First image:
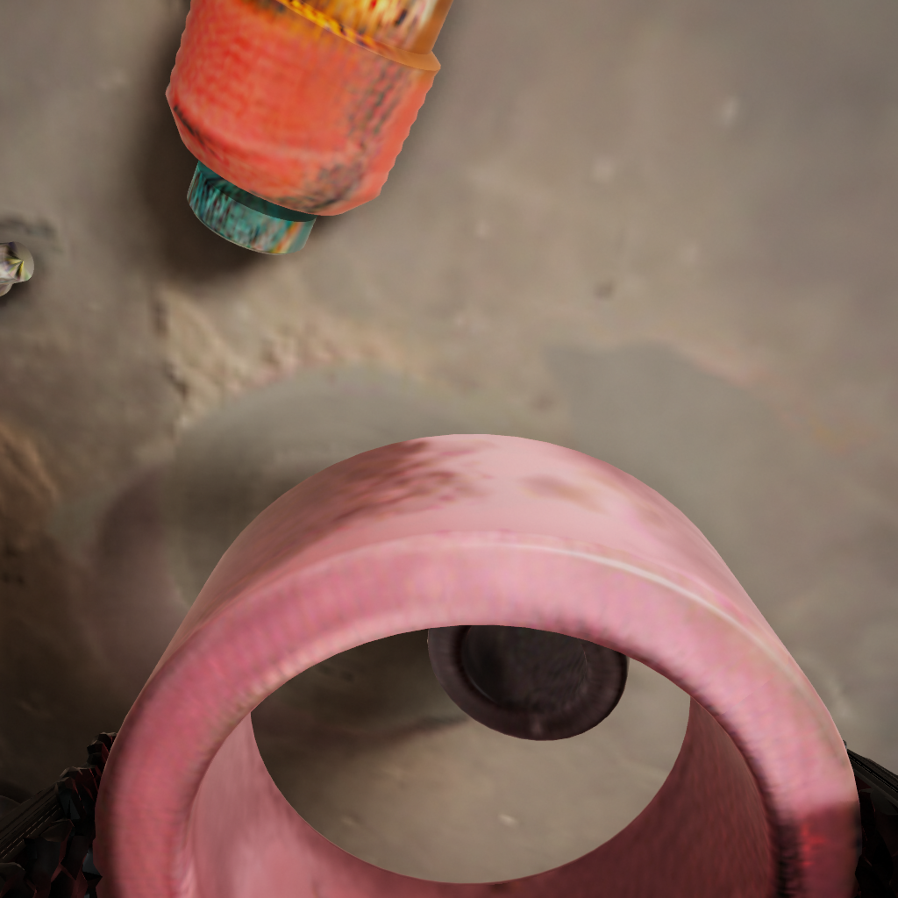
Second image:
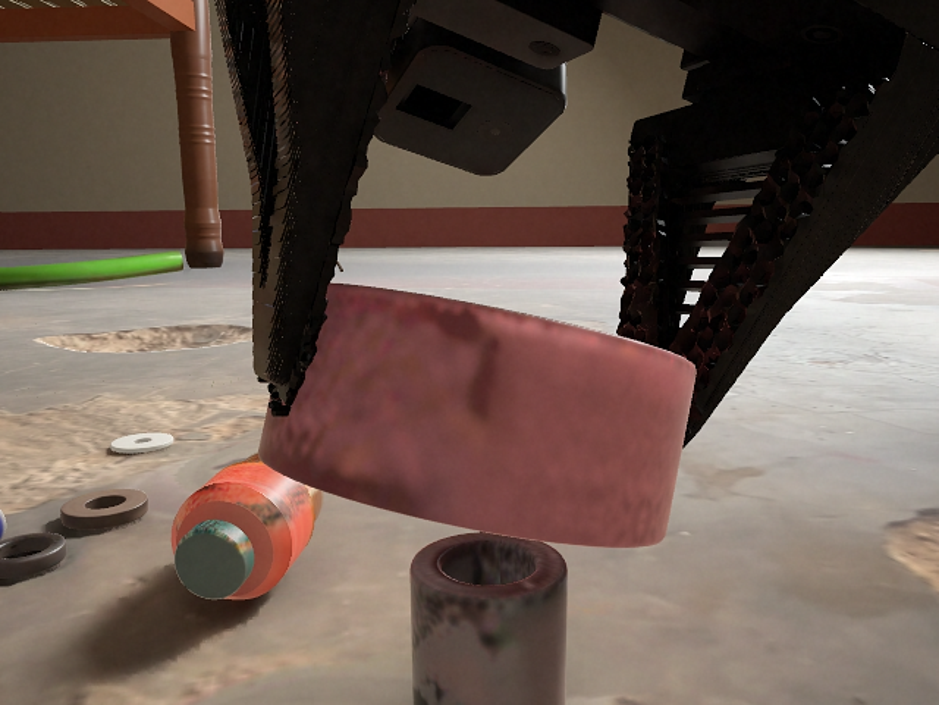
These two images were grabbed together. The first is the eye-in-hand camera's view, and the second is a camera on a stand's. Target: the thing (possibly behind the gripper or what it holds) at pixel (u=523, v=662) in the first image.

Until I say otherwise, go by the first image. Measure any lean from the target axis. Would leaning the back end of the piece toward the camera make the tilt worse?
Yes
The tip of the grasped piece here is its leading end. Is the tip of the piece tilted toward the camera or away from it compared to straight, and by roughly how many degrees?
Away from the camera, 10°
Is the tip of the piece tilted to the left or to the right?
The tip is tilted to the left.
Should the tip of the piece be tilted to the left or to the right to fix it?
The tip should be tilted to the right.
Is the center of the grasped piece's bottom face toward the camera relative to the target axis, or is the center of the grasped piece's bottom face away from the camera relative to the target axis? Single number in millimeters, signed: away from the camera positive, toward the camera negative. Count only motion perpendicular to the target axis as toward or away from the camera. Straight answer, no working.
-1.2
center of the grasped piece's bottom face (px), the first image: (469, 704)
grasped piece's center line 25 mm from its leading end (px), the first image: (475, 858)
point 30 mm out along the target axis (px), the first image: (466, 837)
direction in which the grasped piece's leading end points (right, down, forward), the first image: [0.00, -0.30, 0.95]
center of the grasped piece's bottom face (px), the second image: (460, 491)
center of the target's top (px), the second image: (488, 561)
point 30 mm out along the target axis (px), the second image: (487, 394)
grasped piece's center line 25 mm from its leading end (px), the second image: (489, 351)
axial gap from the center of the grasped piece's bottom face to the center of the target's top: 12.6 mm
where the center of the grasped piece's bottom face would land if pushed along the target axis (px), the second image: (461, 560)
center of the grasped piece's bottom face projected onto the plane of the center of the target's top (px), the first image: (493, 643)
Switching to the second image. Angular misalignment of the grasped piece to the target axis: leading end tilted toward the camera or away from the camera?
toward
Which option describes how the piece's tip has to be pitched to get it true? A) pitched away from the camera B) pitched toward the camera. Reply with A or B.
A
